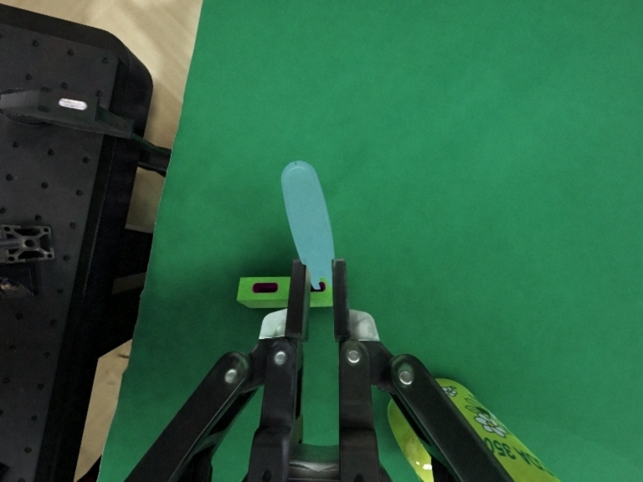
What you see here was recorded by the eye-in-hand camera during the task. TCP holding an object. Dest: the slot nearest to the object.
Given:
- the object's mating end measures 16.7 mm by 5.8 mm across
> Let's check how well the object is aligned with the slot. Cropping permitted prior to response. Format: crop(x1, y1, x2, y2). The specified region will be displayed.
crop(270, 230, 370, 330)
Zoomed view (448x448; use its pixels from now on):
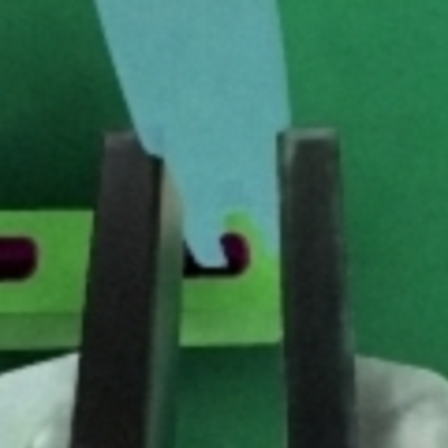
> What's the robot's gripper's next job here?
Swing the object's tail end 5 deg right, pivoting on its leading end. Roll it 11 deg clockwise, as seen from its tail end. Shift the object 8 mm left and 1 mm up in the image. Then guide it straight in.
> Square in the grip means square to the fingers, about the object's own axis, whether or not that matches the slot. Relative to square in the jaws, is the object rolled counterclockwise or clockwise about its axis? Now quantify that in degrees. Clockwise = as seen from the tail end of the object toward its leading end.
Counterclockwise, 12 deg
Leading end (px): [242, 243]
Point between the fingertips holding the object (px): [226, 159]
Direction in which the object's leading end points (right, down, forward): [0.07, 0.44, 0.89]
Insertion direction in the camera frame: [-0.02, 0.45, 0.89]
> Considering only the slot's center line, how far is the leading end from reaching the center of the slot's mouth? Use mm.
Hard to tell from nearly end-on: probably 3 to 21 mm. A look from the side would settle it.
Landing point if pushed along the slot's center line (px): [240, 259]
